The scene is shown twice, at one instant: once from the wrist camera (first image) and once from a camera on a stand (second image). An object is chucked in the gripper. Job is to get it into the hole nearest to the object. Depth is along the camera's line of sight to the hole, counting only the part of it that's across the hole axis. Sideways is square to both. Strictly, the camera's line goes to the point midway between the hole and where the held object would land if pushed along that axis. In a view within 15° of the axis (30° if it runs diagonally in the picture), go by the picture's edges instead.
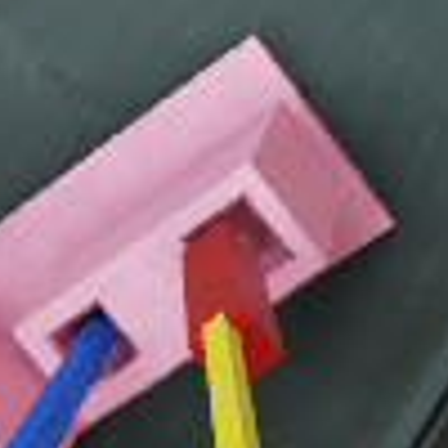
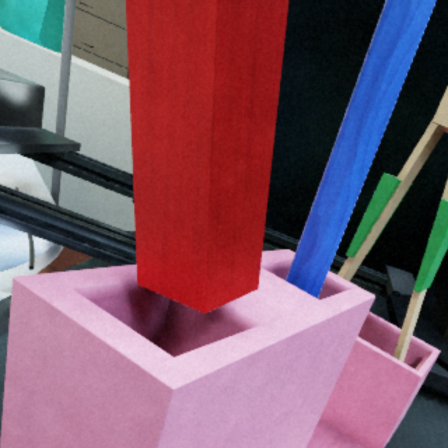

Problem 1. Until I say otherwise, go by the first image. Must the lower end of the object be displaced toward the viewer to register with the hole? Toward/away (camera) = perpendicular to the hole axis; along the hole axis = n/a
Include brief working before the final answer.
The first image: leading end at (220, 256), hole at (237, 249)
The second image: leading end at (200, 287), hole at (174, 308)
Let g be the gap along the axis, d the offset away from the first image's camera, and s the offset to the right in the first image
s ≈ -3.2 mm
In the first image it looks 3.3 mm out along the axis: 0.34 g + 0.94 d + 0.01 s = 3.3
In the second image it looks 4.7 mm out along the axis: 0.89 g + 0.44 d + 0.07 s = 4.7
Solving: g = 4.6 mm, d = 1.9 mm
Answer: yes
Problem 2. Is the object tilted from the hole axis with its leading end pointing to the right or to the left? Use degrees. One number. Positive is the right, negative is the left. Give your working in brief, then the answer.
Leading end at (220, 256)
50 mm back along its center line: (233, 333)
If it were straight, that would be at (188, 327)
The difference has a component of 43.7 px to the right
At about 4.54 px/mm, that's 43.7 / 4.54 = 9.6 mm
Its tail end leans asin(9.6 / 50) = 11° that way, so its leading end points to the left
Answer: -11
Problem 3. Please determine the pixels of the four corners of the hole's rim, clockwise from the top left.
(179, 239), (245, 193), (295, 259), (229, 303)
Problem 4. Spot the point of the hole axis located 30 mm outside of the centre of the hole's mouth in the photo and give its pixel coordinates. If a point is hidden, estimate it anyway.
(220, 288)
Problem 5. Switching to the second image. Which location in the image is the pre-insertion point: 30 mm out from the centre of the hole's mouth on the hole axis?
(217, 137)
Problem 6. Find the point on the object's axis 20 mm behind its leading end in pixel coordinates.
(204, 173)
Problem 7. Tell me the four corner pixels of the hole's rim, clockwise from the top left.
(75, 288), (175, 274), (257, 324), (174, 354)
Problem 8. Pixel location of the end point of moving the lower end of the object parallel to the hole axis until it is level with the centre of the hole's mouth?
(194, 309)
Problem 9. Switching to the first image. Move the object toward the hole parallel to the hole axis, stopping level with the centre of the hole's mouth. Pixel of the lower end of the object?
(223, 250)
